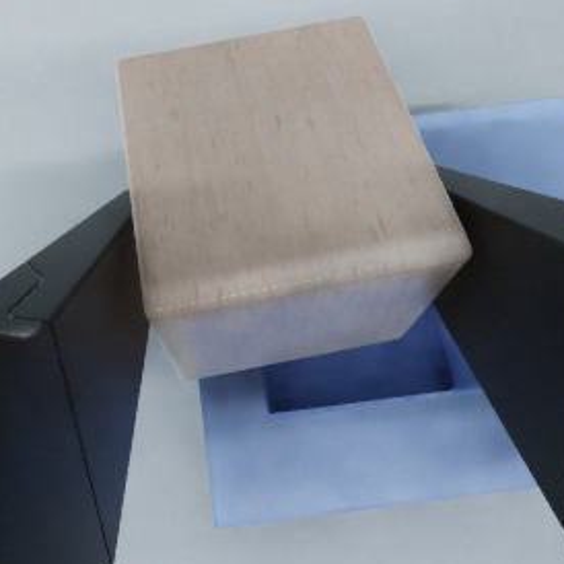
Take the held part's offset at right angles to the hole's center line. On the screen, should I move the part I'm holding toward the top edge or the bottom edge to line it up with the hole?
bottom
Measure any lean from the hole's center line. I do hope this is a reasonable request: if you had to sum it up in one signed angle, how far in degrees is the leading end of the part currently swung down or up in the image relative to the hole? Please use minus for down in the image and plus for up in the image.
-9.0°
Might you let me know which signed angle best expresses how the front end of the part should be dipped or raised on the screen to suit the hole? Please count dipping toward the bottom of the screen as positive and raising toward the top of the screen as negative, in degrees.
-9.0°
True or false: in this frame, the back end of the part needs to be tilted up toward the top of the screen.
False
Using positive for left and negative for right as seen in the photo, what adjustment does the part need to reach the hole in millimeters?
-22 mm
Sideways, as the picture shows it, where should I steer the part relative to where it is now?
Further right
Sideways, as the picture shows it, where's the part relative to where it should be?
Too far left
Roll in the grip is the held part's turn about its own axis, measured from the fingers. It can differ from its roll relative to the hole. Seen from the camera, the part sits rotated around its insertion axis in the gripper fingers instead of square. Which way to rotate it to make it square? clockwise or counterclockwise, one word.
clockwise
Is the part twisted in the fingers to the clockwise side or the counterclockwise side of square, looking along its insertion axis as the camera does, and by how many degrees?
the counterclockwise side, 5.1 degrees
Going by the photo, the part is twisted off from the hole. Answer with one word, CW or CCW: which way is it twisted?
CCW
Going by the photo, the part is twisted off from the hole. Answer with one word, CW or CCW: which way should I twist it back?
CW
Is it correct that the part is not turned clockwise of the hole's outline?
Yes
